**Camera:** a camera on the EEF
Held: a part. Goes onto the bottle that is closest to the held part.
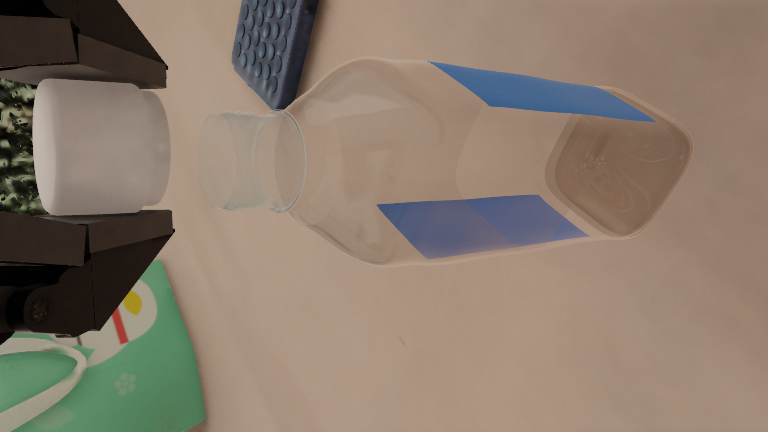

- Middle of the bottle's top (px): (222, 161)
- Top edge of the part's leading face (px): (150, 91)
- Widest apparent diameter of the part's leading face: 115 px
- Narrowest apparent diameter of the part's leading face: 36 px
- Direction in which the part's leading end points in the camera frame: [0.78, -0.06, 0.62]
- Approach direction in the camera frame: [0.78, -0.06, 0.63]
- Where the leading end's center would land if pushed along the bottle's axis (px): (212, 149)
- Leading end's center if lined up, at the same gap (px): (161, 161)
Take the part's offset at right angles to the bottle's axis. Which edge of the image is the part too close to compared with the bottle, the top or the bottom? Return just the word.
top
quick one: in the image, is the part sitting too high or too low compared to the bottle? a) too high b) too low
a
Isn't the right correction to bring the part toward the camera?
Yes
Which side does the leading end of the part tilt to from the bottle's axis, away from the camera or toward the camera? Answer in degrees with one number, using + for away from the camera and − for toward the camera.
-1
